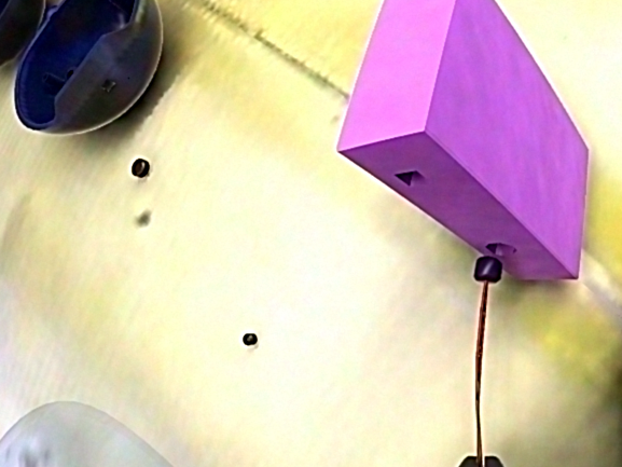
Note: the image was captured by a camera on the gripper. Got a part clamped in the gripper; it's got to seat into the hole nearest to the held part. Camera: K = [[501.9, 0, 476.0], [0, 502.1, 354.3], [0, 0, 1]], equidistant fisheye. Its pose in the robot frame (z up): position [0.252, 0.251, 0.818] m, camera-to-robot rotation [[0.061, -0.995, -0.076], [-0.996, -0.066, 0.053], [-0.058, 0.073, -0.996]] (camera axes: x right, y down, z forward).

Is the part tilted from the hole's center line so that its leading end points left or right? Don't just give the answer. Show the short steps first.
Leading end at (488, 259)
30 mm back along its center line: (477, 392)
If it were straight, that would be at (469, 391)
The difference has a component of 8.2 px right
At about 4.64 px/mm, that's 8.2 / 4.64 = 1.8 mm
Its back end leans asin(1.8 / 30) = 3° that way, so its leading end points left
Answer: Left
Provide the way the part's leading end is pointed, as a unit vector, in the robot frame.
[0.98, -0.01, -0.21]
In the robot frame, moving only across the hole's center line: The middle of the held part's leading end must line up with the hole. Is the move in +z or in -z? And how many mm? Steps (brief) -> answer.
Move right ≈ 2.7 mm, along [-0.08, -1.00, -0.04]
Move away from the camera ≈ -3.4 mm, along [-0.20, 0.05, -0.98]
z: 2.7 × -0.04 + -3.4 × -0.98 = 3.2 mm
Answer: 3.2 mm +z
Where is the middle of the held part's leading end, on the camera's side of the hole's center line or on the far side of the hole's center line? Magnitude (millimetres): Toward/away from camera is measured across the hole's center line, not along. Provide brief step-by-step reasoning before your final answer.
Leading end at (488, 259), hole at (502, 249)
Gap along the axis ≈ 1.7 mm
Pushed straight in, it lands at (489, 252)
Its miss has a component of 4.9 px away from the camera
Scale that way ≈ 1.45 px/mm
Offset = 4.9 / 1.45 = 3.4 mm
Answer: 3.4 mm to the far side
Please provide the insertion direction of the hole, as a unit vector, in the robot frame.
[0.98, -0.07, -0.20]
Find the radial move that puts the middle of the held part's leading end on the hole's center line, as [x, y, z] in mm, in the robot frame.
[0.5, -2.9, 3.2]
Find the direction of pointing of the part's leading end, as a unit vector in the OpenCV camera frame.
[0.08, -0.99, 0.13]
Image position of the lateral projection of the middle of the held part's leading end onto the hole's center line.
(501, 256)
